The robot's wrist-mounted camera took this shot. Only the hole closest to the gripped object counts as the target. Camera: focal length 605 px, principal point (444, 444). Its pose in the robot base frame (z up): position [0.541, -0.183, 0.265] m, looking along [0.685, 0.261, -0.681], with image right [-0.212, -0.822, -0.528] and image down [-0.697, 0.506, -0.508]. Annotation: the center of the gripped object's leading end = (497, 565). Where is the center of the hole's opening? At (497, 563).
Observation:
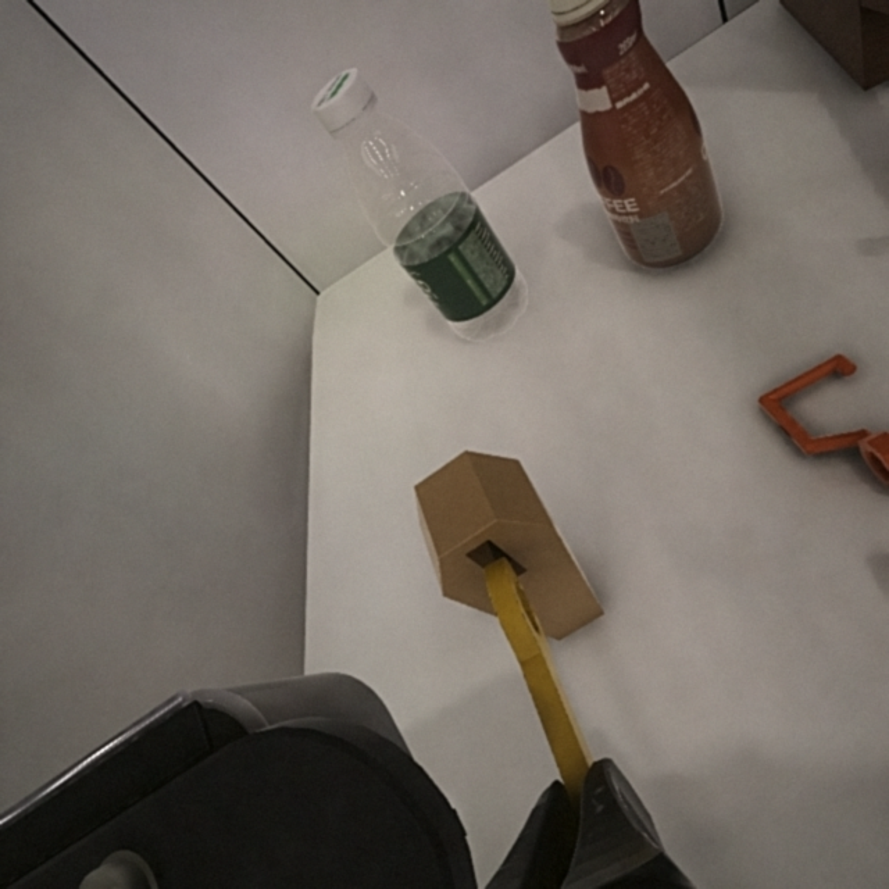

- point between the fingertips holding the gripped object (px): (594, 801)
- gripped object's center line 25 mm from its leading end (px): (520, 623)
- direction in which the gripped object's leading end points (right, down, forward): [-0.24, -0.64, 0.73]
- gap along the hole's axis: 1 mm
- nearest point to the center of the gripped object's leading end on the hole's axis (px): (498, 564)
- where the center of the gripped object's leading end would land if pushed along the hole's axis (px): (497, 563)

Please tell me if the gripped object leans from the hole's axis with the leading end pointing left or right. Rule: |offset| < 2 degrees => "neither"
neither

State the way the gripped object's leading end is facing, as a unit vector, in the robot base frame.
[1.00, 0.07, -0.05]

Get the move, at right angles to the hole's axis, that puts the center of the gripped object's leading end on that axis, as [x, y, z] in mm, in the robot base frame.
[0.0, -0.2, 0.2]

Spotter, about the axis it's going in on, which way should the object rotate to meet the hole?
Counterclockwise

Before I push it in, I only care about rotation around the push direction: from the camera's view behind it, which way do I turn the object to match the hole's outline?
Counterclockwise

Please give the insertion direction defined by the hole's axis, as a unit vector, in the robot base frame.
[1.00, 0.08, 0.00]

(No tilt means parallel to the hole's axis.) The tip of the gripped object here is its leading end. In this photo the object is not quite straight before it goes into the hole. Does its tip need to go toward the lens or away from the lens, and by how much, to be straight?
Toward the lens, 2.5°
